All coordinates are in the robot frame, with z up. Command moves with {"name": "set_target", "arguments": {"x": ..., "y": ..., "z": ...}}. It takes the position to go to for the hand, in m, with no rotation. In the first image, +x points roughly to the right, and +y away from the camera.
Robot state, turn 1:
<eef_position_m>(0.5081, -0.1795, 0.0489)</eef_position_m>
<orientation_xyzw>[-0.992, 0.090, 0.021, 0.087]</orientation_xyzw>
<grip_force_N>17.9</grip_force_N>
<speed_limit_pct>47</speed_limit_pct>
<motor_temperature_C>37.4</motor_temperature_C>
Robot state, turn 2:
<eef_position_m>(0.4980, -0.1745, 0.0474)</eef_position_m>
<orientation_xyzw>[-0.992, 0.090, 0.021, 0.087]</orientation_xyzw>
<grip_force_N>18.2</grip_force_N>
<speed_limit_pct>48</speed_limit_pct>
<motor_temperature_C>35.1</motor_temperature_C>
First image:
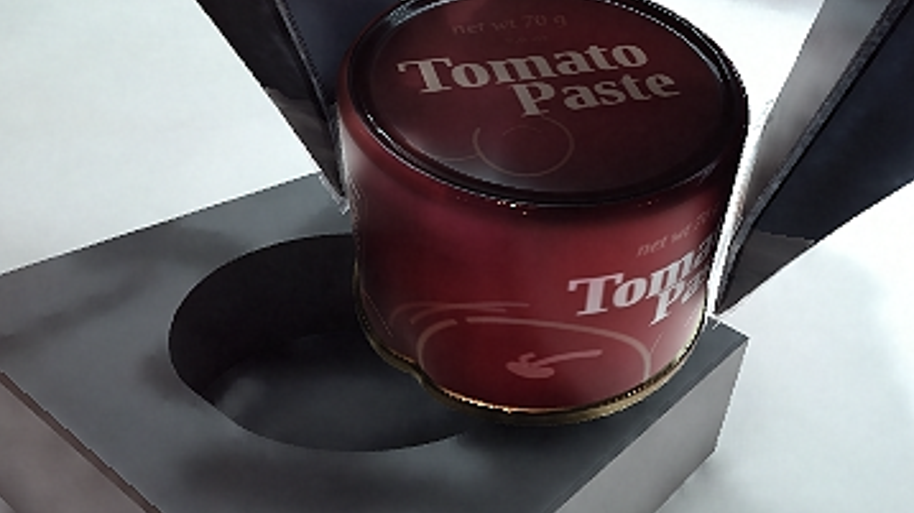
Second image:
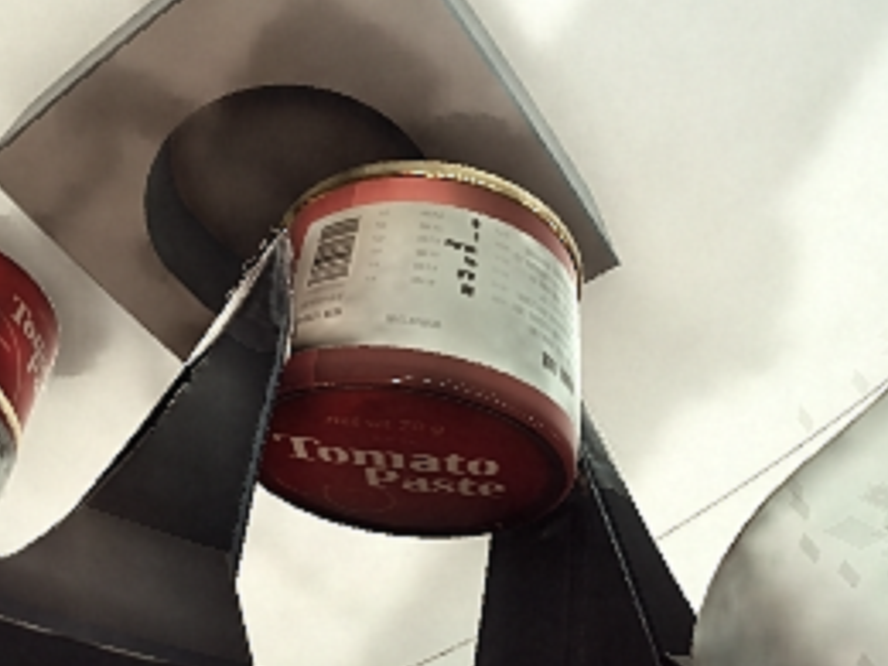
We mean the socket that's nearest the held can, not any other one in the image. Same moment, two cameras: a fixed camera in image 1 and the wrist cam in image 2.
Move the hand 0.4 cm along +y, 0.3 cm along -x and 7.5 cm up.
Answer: {"name": "set_target", "arguments": {"x": 0.4950, "y": -0.1705, "z": 0.1224}}
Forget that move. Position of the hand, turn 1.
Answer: (0.5081, -0.1795, 0.0489)
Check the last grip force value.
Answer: 18.2 N
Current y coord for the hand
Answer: -0.1745 m
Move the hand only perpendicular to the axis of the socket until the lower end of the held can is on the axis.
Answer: {"name": "set_target", "arguments": {"x": 0.4738, "y": -0.1796, "z": 0.0474}}
